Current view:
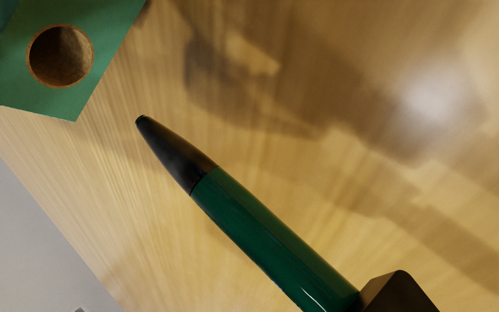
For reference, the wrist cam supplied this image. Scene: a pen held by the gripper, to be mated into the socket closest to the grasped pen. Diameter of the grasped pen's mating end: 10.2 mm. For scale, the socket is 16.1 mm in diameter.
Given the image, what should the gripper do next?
Tilt the pen's back end 9° up in the image, pivoting on its leading end. Shift the pen 2.5 mm up in the image. Then guide it straight in.
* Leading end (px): (140, 119)
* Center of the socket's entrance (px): (63, 58)
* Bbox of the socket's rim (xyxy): [29, 26, 91, 86]
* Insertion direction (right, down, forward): [-0.84, -0.52, 0.18]
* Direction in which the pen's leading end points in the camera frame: [-0.74, -0.65, 0.19]
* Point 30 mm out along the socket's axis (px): (151, 114)
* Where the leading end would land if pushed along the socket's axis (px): (55, 63)
